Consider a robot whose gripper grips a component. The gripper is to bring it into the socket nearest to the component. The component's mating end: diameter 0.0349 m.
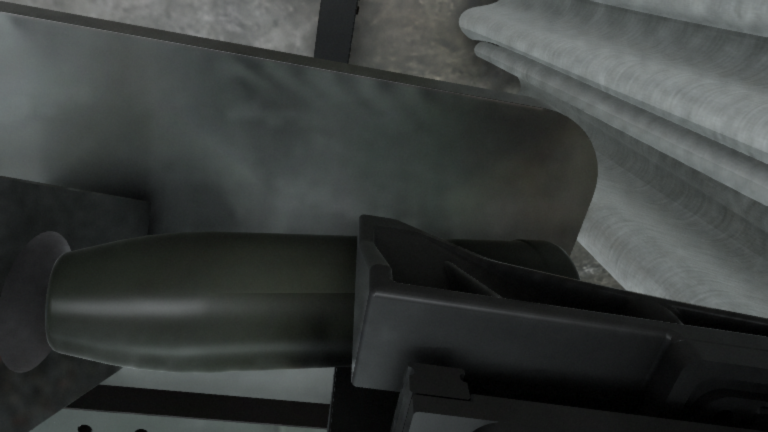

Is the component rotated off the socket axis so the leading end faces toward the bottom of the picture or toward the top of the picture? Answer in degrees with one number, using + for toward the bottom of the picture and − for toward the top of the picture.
7

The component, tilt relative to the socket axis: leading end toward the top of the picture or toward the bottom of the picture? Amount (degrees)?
Down, 7 degrees

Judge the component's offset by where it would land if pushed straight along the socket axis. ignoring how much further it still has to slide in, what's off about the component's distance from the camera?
it's too close

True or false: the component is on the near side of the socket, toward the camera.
True

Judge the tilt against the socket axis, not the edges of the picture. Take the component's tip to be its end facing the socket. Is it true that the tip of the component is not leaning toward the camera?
No
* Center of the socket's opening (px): (40, 300)
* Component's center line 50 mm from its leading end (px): (256, 300)
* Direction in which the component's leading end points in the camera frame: [-0.94, -0.05, -0.33]
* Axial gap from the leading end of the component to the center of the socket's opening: 5.8 mm
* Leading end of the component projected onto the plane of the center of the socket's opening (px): (31, 299)
